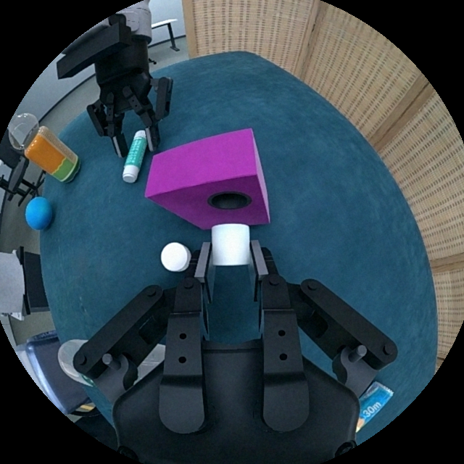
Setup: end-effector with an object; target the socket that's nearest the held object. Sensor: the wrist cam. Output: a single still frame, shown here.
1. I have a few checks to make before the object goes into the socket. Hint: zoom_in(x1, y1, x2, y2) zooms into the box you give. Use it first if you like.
zoom_in(170, 190, 280, 300)
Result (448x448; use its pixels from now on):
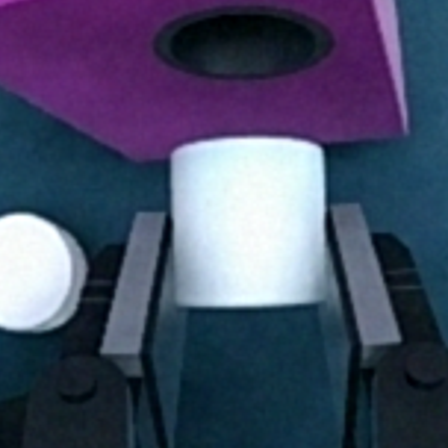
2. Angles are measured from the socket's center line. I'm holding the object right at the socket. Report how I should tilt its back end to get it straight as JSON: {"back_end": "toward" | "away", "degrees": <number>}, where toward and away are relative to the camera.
{"back_end": "toward", "degrees": 4}
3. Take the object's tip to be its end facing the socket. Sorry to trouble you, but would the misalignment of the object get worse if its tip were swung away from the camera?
No
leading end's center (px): [247, 153]
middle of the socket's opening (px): [243, 47]
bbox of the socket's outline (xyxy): [168, 14, 318, 74]
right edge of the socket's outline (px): [317, 46]
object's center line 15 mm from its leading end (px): [249, 243]
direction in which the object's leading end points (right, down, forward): [-0.03, -0.99, 0.17]
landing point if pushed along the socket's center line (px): [245, 50]
